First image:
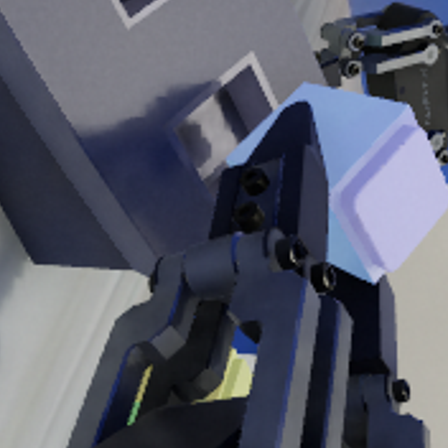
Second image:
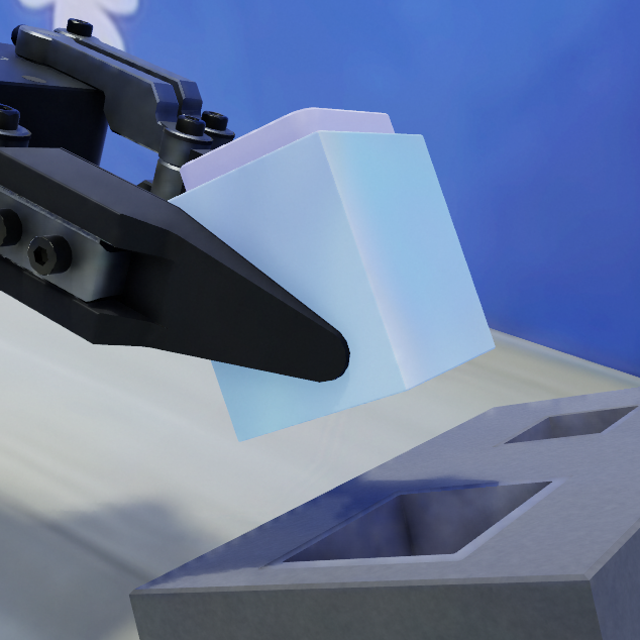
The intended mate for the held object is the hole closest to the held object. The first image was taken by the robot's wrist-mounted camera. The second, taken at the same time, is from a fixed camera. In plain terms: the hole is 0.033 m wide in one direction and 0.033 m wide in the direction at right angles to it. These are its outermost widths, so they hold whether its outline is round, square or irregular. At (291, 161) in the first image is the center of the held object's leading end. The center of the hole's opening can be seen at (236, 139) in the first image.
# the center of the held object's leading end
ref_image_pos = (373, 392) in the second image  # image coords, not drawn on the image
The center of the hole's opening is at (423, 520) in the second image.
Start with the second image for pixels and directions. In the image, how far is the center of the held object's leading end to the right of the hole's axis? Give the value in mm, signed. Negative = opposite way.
-3
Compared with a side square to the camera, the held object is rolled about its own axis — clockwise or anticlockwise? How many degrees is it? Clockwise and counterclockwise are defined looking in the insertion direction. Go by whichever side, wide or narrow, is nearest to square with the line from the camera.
Clockwise, 33°
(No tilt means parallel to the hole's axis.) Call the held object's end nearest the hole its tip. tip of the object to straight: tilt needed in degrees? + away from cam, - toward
+3°
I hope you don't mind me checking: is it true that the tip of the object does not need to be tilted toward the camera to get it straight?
Yes
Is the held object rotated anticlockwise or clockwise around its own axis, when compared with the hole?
Anticlockwise
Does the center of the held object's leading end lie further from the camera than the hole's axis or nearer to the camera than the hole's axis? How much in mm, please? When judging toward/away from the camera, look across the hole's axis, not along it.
Nearer, 2 mm
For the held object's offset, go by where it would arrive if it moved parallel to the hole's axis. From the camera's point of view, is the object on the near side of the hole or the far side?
The near side.
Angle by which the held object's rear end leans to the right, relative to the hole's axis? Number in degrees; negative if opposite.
-6
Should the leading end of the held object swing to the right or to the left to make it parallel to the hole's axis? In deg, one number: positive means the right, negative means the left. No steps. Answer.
-6
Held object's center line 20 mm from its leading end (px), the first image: (340, 178)
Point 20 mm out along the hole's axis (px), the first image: (281, 147)
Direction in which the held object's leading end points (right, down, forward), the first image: [-0.65, -0.26, 0.72]
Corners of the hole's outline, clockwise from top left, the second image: (281, 562), (399, 494), (553, 480), (454, 553)
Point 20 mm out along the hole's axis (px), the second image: (395, 401)
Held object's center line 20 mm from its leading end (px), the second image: (333, 275)
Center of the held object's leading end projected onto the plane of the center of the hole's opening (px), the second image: (405, 528)
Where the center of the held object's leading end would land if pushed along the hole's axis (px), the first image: (239, 151)
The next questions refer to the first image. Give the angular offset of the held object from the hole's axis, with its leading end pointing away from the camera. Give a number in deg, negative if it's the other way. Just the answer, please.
3
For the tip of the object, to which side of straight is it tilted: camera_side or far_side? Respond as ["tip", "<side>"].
["tip", "far_side"]
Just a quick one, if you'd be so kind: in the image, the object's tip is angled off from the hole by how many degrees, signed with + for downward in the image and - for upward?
-6°
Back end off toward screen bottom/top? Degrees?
Toward screen bottom, 6°
